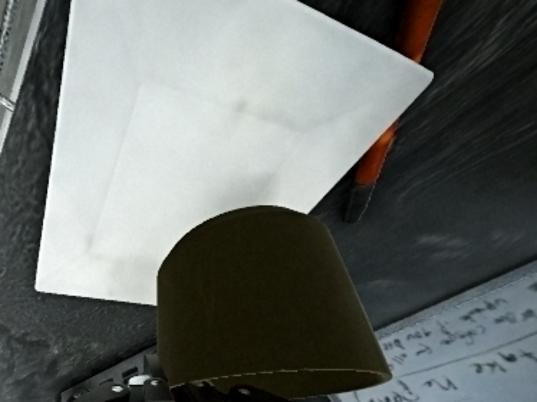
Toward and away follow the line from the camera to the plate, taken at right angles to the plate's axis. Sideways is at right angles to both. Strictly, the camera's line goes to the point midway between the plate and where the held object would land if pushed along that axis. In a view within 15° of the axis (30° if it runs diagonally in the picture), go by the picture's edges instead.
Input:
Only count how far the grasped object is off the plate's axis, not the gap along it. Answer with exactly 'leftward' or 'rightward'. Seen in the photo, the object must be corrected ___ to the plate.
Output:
leftward
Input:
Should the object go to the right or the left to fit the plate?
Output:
It should go to the left.
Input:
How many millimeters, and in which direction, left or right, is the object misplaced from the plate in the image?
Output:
9.0 mm, right
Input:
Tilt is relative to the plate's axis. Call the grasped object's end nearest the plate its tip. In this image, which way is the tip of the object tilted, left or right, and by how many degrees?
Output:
Right, 13 degrees
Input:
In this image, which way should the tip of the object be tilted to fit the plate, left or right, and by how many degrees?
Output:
Left, 13 degrees
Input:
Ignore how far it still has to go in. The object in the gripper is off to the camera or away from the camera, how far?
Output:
Away from the camera, 29.2 mm.
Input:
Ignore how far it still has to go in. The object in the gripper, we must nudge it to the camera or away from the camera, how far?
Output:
To the camera, 29.2 mm.
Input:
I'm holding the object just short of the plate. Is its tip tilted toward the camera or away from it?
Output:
Toward the camera.
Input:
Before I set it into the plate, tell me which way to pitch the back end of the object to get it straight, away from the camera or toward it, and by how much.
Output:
Toward the camera by 8°
